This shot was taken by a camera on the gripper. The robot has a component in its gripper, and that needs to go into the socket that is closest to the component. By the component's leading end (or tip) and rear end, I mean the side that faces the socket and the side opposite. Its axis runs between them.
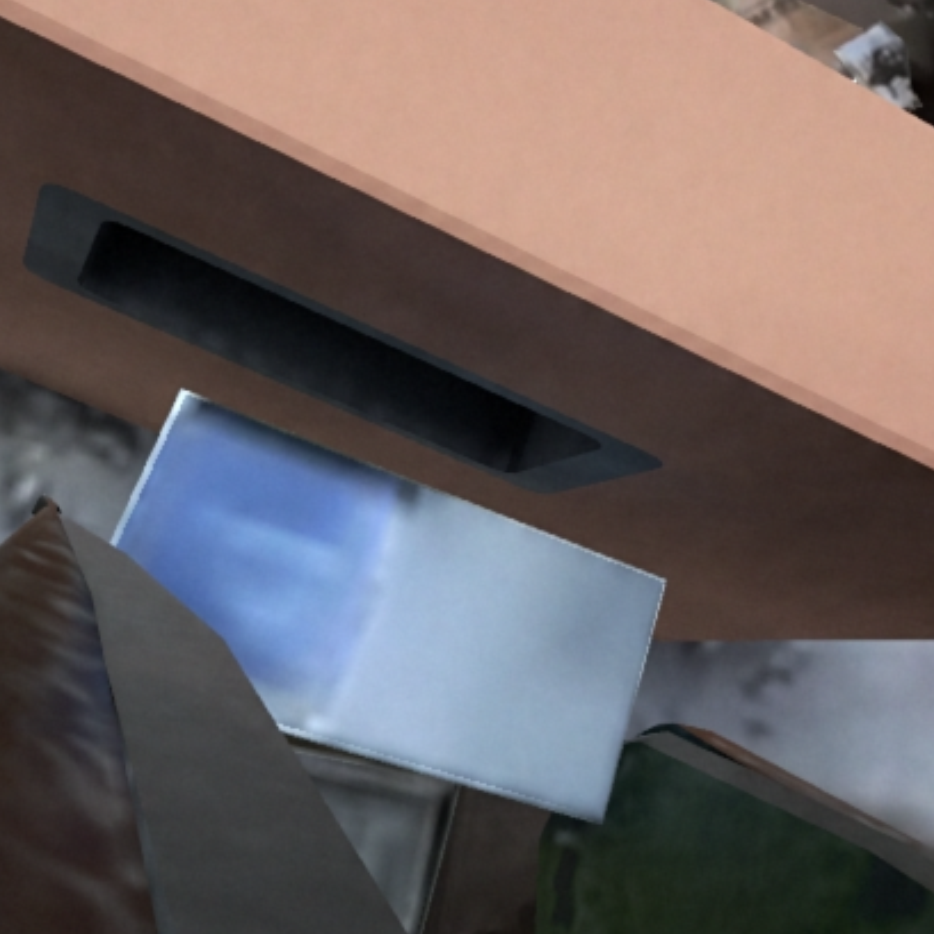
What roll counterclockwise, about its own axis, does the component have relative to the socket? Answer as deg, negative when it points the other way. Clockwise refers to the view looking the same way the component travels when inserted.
5
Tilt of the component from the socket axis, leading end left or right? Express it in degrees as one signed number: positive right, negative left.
0
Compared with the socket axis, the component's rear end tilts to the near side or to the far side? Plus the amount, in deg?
1 deg to the far side
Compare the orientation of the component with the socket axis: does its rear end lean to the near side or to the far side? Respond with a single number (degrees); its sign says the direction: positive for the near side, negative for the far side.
-1
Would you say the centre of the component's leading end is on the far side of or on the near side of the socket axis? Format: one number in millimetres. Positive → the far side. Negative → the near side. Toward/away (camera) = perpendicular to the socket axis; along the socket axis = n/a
-1.9
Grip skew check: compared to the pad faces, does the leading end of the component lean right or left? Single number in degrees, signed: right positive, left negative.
3
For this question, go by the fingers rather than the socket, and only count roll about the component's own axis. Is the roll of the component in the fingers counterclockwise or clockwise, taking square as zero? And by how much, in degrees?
7 deg counterclockwise
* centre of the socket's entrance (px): [333, 362]
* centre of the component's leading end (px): [407, 499]
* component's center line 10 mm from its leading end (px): [349, 663]
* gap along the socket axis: 6.6 mm
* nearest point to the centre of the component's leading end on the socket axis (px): [294, 464]
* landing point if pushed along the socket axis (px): [445, 395]
